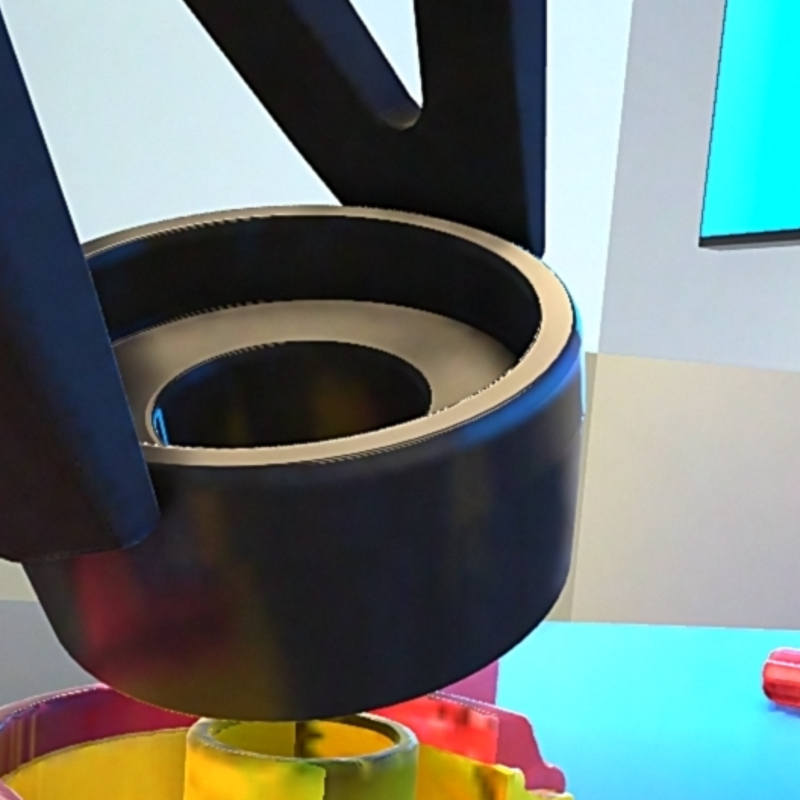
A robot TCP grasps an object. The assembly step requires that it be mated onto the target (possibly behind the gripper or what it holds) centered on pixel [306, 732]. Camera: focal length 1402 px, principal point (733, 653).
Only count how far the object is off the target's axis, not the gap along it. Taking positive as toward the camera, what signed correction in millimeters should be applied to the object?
-0.8 mm
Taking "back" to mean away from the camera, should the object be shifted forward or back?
back
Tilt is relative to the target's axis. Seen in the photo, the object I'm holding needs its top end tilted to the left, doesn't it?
No
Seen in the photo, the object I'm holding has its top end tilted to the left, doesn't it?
Yes
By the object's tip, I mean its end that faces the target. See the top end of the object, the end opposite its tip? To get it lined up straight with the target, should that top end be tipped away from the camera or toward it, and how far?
Away from the camera, 26 degrees.
